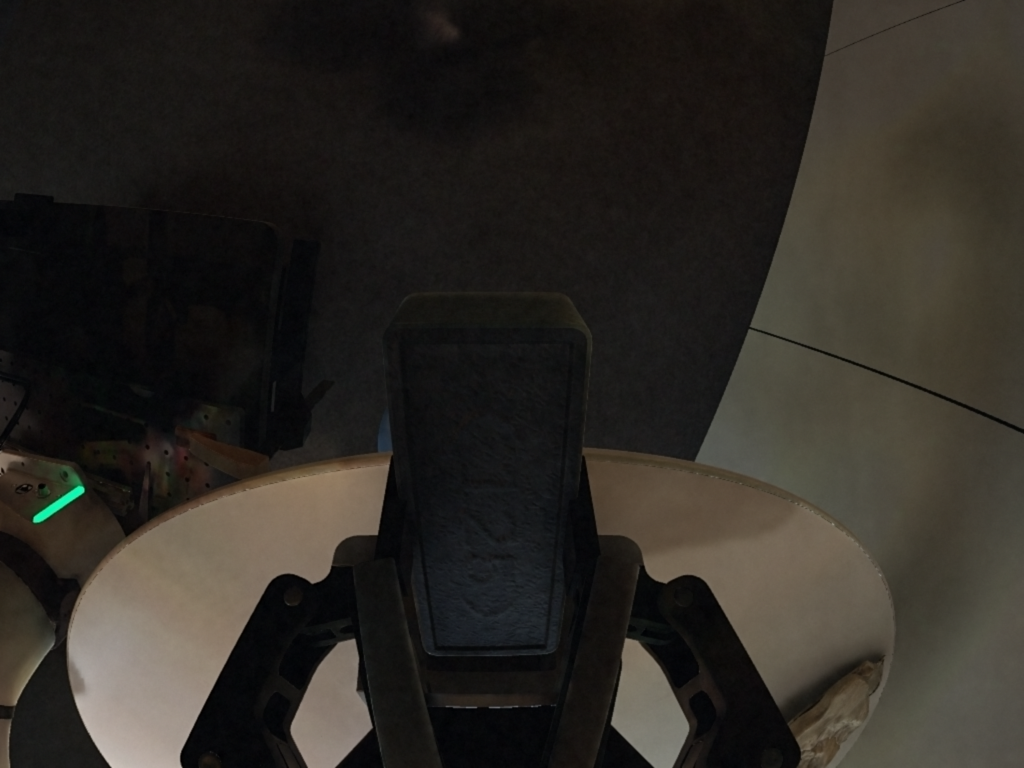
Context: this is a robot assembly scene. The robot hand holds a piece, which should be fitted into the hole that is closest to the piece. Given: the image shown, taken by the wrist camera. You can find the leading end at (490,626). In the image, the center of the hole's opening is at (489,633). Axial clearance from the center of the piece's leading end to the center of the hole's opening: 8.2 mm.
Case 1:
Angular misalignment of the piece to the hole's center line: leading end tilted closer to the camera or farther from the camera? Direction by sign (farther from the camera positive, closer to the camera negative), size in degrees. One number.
-14.8
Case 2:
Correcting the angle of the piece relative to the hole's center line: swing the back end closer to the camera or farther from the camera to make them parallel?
closer
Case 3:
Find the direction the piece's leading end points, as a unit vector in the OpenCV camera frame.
[-0.02, 0.91, 0.42]
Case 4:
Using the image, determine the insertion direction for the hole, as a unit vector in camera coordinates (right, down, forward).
[-0.11, 0.76, 0.64]
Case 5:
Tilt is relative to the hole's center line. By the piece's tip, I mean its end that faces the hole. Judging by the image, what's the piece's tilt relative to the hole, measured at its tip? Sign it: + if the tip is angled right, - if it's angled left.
7.7°
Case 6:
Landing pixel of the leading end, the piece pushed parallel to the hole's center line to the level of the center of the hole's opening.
(488,633)
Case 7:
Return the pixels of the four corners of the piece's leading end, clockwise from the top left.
(433,597), (545,595), (553,655), (428,657)
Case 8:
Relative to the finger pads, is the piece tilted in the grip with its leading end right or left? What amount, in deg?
right, 0.6°
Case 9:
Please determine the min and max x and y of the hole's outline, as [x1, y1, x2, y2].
[423, 595, 557, 670]
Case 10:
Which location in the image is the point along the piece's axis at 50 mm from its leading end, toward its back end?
(488,535)
